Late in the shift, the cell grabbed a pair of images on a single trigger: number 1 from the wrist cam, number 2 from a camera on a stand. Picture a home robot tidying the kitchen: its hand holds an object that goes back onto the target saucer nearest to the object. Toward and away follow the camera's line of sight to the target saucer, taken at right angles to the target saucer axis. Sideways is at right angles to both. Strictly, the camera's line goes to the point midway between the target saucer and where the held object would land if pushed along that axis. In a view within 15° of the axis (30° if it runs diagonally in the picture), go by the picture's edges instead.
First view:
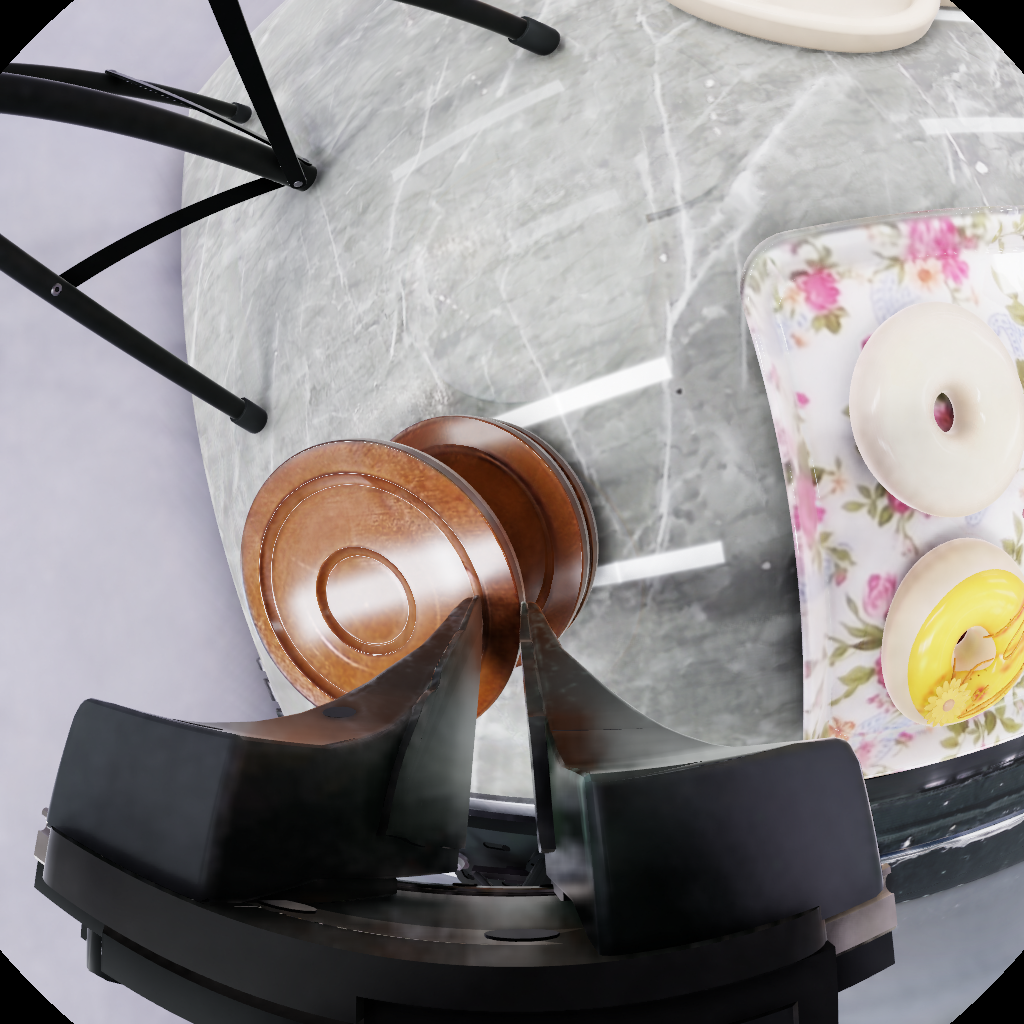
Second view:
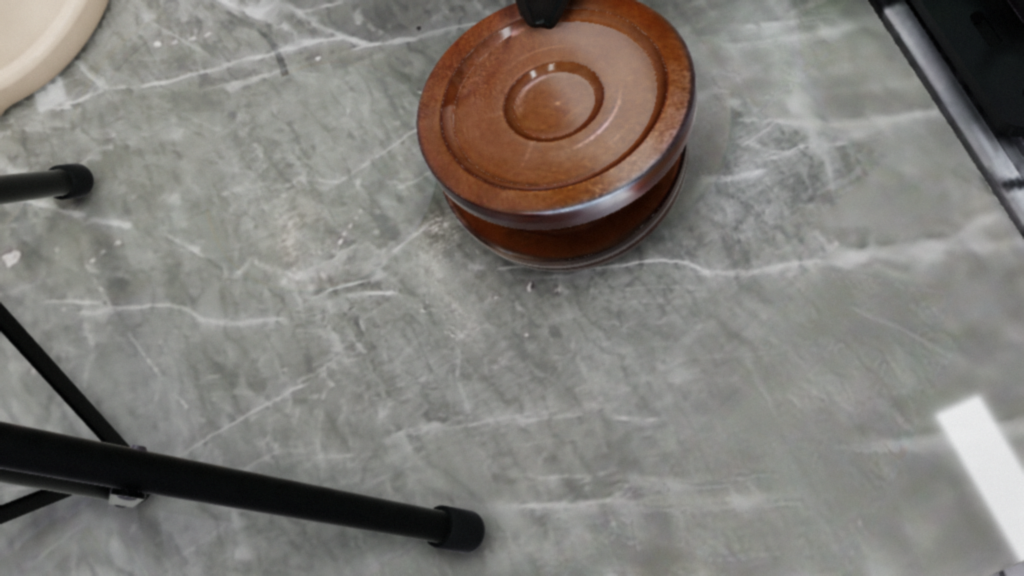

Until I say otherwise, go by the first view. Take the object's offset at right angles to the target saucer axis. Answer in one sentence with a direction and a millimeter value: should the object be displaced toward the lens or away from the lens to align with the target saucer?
It should be displaced 10.7 mm toward the lens.
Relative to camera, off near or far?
Far
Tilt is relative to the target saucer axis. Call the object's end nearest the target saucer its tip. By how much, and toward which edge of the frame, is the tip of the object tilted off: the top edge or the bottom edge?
6° toward the top edge
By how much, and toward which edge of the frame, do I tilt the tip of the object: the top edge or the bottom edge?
6° toward the bottom edge
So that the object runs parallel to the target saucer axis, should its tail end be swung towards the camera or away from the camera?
away
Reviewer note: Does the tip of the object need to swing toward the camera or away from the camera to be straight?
The tip needs to swing 11° toward the camera.
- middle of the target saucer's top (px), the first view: [452, 551]
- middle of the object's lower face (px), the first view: [374, 595]
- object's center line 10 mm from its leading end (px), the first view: [360, 605]
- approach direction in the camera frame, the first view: [0.42, -0.17, 0.89]
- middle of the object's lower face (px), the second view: [557, 114]
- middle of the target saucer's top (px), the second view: [558, 140]
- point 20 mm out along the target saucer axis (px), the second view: [549, 121]
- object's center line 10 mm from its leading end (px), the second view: [552, 98]
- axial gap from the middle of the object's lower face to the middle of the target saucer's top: 41.2 mm
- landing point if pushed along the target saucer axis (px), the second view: [575, 155]
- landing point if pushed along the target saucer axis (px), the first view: [436, 565]
